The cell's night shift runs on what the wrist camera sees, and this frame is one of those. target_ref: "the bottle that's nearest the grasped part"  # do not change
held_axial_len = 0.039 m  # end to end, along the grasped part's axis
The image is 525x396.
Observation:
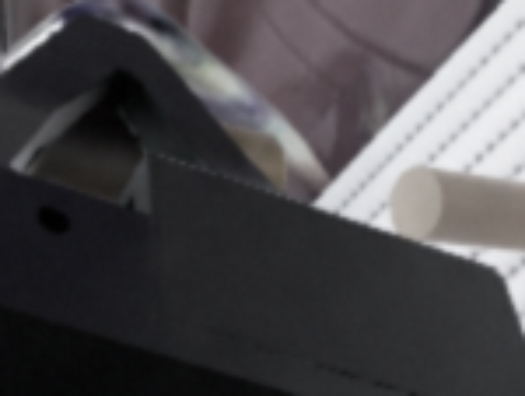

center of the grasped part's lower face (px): x=261, y=184
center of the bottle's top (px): x=415, y=203
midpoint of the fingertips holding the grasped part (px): x=81, y=94
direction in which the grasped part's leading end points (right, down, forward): [0.92, 0.20, 0.32]
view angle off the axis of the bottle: 49°
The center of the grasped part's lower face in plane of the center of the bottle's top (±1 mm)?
no
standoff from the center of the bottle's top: 25.7 mm
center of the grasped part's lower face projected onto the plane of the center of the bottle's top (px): x=394, y=201
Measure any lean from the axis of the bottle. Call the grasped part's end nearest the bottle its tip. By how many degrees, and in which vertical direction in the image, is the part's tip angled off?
5° down
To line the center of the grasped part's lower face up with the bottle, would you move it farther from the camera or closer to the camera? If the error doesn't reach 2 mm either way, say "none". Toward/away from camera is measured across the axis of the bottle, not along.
closer
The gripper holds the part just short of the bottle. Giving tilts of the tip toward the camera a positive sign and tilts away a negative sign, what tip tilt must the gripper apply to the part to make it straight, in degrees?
-5°
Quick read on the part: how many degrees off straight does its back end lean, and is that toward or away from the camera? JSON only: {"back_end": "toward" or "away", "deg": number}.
{"back_end": "away", "deg": 5}
